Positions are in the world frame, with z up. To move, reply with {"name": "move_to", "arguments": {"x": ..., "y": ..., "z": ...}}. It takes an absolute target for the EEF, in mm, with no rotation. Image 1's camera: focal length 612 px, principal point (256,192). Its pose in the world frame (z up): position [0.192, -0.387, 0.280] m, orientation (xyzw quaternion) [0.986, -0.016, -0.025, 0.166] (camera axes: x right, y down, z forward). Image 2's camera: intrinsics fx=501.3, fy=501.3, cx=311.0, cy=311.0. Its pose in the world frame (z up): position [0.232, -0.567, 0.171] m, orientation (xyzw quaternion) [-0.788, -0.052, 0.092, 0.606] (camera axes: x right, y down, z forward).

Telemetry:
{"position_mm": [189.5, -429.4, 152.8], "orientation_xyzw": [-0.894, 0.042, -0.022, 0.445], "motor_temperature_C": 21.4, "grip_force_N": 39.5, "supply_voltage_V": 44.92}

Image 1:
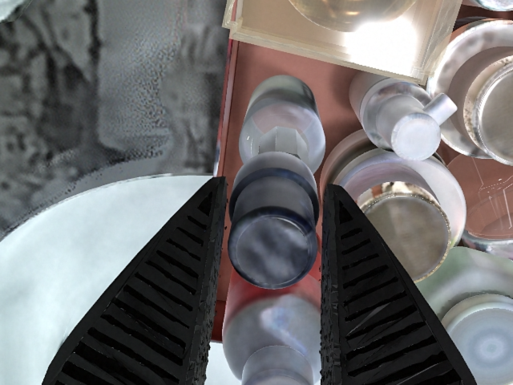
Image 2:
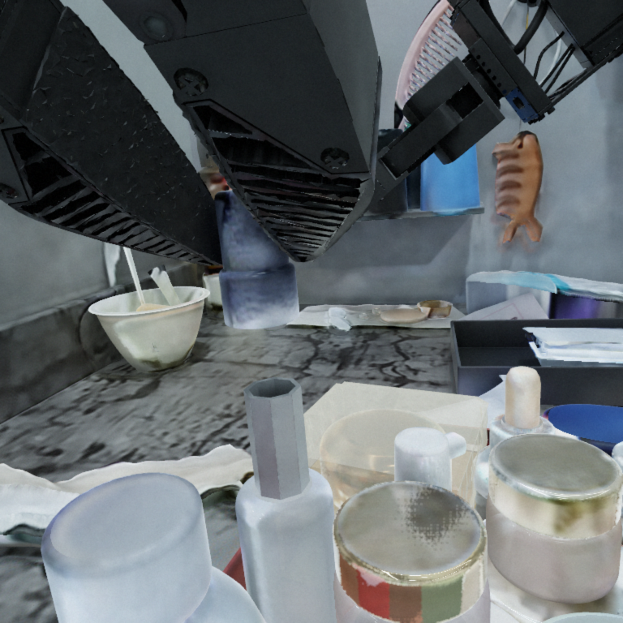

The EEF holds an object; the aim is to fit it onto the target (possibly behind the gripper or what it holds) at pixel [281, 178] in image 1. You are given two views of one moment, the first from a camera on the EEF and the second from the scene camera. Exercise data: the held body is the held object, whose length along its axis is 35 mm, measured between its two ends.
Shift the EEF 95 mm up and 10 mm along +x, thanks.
{"name": "move_to", "arguments": {"x": 199.5, "y": -429.4, "z": 247.8}}
